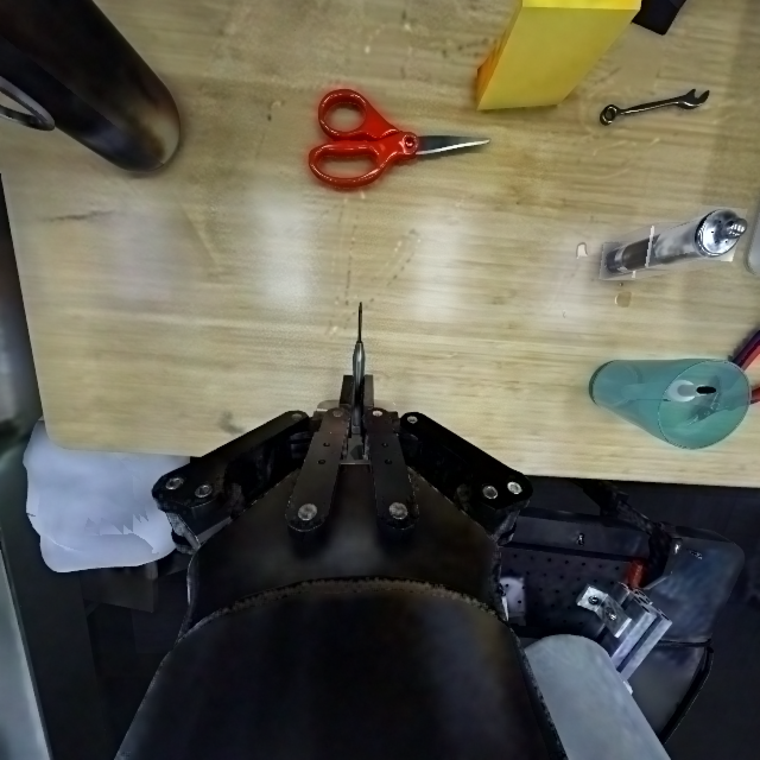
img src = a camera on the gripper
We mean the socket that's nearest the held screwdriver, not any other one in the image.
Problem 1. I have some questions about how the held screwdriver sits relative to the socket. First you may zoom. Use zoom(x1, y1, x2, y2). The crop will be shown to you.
zoom(290, 380, 410, 500)
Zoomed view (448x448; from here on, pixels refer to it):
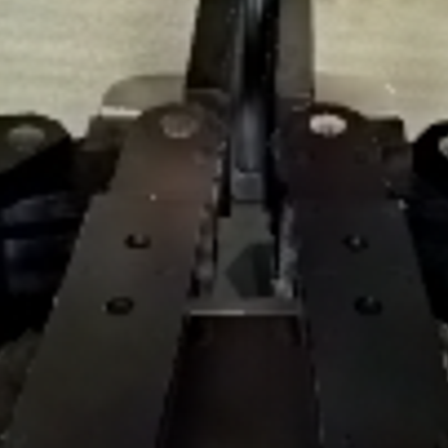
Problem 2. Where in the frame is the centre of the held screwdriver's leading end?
x=250, y=192
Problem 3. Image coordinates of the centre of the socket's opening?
x=267, y=268
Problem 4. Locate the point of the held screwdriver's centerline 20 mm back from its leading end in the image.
x=253, y=107
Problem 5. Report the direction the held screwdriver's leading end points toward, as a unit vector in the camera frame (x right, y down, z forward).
[-0.07, 0.86, 0.50]
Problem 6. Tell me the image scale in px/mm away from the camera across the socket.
3.8
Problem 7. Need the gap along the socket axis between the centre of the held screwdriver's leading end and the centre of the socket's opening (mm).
15.0
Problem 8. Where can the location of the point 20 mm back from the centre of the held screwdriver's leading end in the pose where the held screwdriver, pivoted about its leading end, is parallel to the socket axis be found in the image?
x=237, y=108
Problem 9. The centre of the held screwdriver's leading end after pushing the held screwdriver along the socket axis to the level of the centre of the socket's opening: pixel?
x=259, y=249
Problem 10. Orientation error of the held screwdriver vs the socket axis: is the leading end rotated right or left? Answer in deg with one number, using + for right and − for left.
-8
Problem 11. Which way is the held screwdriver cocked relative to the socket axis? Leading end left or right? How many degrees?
8° left
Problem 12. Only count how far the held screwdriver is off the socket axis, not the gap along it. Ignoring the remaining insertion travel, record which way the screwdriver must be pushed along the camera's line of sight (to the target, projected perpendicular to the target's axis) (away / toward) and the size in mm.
Toward, 5.6 mm
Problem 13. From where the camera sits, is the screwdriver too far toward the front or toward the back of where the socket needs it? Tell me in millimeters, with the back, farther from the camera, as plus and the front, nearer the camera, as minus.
+5.6 mm
